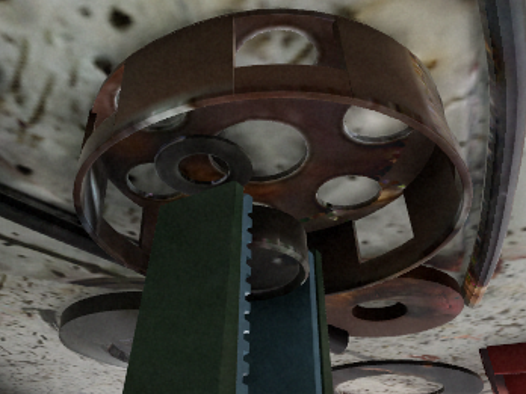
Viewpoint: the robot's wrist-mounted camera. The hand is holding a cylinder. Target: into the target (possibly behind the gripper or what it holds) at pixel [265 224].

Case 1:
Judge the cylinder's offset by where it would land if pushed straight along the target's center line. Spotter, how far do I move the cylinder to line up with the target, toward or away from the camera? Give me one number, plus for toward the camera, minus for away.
+5.1 mm
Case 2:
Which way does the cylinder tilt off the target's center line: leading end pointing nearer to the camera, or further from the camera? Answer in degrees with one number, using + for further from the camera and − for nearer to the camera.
0
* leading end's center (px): (244, 236)
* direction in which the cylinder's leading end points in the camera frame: [0.05, -0.76, 0.65]
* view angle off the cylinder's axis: 61 degrees
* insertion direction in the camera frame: [0.06, -0.76, 0.65]
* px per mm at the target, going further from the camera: 2.0
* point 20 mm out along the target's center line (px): (267, 298)
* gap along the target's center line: 0.8 mm
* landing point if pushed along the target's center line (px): (244, 233)
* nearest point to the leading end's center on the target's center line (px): (265, 226)
